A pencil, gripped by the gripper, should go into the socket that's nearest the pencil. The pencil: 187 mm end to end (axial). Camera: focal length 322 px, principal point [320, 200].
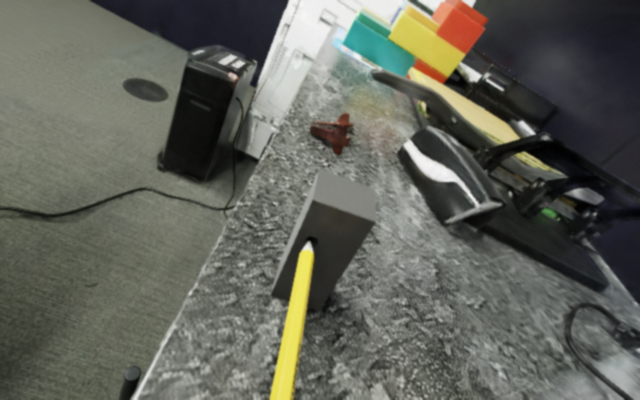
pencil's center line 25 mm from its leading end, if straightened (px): [302, 278]
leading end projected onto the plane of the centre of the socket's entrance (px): [310, 235]
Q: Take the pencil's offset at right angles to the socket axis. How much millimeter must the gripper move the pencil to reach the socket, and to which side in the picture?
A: 1 mm to the right
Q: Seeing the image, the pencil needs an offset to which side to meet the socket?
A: The right
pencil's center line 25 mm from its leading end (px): [303, 275]
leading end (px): [309, 241]
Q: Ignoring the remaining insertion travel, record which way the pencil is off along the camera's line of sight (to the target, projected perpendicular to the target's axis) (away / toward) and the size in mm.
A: Toward, 5 mm
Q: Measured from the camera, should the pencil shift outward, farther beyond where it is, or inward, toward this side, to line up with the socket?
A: Outward
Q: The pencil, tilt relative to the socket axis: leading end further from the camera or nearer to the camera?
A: further
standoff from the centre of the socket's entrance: 5 mm
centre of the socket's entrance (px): [311, 241]
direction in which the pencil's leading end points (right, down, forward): [0.08, -0.52, 0.85]
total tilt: 5 degrees
